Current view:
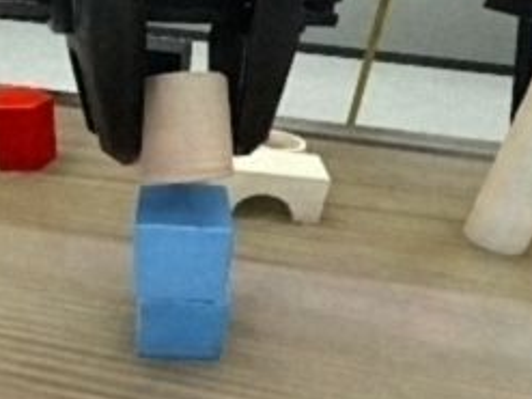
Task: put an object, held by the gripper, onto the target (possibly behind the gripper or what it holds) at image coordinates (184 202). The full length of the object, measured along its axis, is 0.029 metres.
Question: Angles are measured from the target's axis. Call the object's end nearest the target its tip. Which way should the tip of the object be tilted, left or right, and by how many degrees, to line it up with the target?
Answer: Left, 10 degrees
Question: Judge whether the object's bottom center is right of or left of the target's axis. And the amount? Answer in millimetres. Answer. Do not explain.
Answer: 0.3 mm right
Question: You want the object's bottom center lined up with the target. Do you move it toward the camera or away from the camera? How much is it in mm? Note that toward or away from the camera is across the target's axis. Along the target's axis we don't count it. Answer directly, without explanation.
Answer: 0.0 mm
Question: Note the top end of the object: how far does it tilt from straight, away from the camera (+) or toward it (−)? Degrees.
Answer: 25°
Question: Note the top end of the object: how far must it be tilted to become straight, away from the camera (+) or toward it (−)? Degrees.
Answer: -25°
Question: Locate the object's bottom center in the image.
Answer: (187, 180)
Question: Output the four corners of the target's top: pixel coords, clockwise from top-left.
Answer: (140, 178), (227, 184), (235, 229), (132, 223)
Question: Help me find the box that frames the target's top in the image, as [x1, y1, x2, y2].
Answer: [132, 178, 235, 229]
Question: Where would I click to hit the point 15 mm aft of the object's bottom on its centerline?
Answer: (182, 130)
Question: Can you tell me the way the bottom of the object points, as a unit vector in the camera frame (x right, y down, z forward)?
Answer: [0.09, 0.99, 0.12]
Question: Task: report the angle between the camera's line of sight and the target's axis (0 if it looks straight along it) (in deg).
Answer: 61
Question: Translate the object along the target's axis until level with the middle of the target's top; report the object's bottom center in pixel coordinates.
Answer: (185, 202)
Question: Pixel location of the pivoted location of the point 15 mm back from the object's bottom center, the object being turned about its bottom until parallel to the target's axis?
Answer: (191, 133)
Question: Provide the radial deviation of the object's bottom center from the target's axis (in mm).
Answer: 0.3
